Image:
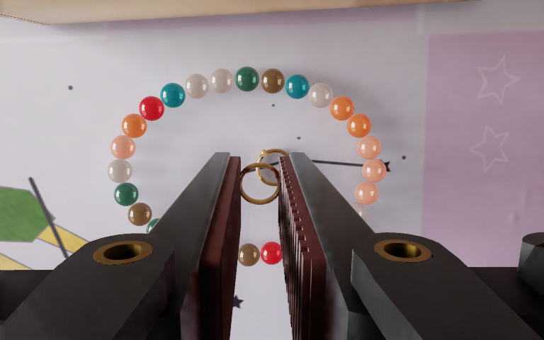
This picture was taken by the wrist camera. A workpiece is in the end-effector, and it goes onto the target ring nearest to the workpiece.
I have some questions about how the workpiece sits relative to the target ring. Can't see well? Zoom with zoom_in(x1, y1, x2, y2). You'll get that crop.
zoom_in(210, 100, 320, 210)
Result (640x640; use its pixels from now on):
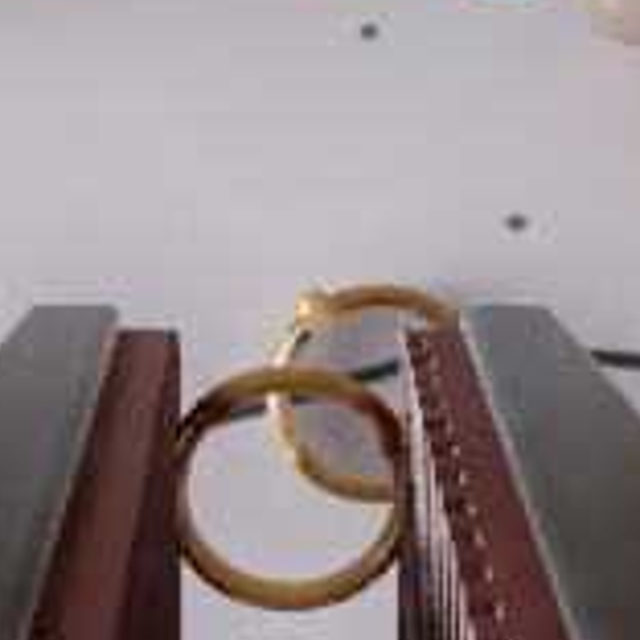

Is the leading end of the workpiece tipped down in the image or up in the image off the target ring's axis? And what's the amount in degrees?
up, 7°

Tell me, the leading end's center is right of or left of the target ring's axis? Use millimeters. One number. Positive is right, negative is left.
-4

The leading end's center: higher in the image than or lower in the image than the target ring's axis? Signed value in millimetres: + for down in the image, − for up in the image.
0

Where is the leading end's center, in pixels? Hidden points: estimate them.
x=297, y=477

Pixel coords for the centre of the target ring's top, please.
x=373, y=392

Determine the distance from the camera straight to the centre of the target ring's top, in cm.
14.2 cm

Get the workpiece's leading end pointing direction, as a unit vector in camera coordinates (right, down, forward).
[-0.03, -0.33, 0.94]

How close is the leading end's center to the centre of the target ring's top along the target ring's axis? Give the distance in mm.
Unclear when looking along the axis: about 8 to 23 mm. A side view would settle it.

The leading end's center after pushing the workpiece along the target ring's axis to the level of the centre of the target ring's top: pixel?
x=296, y=400
